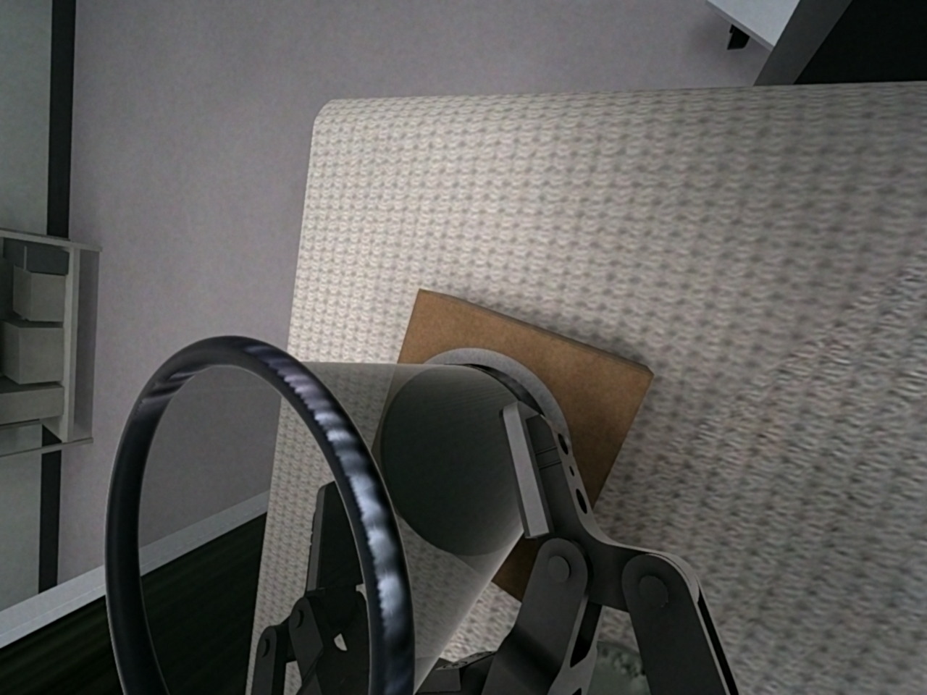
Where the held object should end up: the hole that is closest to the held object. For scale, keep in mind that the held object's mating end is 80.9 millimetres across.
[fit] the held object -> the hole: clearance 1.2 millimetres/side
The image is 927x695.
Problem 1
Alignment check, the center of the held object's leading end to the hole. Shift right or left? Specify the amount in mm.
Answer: 3 mm left
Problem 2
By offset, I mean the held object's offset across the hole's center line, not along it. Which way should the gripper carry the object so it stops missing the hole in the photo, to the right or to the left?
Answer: It should carry it to the left.
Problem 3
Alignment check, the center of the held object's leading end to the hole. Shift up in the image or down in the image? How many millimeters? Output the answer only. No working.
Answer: 3 mm down
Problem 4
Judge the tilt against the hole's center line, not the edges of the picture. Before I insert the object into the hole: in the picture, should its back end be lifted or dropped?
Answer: Dropped
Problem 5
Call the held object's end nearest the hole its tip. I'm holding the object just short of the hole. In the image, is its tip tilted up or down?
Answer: Down
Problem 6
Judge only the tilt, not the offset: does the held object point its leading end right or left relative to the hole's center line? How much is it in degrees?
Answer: 2.8° right
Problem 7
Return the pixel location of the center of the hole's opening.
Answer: [471, 444]
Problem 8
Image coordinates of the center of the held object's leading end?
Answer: [456, 455]
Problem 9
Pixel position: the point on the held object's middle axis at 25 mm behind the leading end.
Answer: [424, 470]
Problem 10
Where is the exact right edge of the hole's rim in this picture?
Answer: [554, 457]
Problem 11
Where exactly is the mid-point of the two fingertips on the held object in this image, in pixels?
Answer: [420, 441]
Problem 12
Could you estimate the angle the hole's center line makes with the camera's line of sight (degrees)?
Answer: 29.8
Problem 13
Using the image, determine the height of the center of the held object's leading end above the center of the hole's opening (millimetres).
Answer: 24
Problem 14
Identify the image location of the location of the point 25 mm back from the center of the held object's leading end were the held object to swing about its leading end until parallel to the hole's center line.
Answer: [426, 477]
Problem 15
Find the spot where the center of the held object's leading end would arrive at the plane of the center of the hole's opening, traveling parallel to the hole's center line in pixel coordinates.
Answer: [476, 439]
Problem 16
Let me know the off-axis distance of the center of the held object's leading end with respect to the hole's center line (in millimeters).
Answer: 4
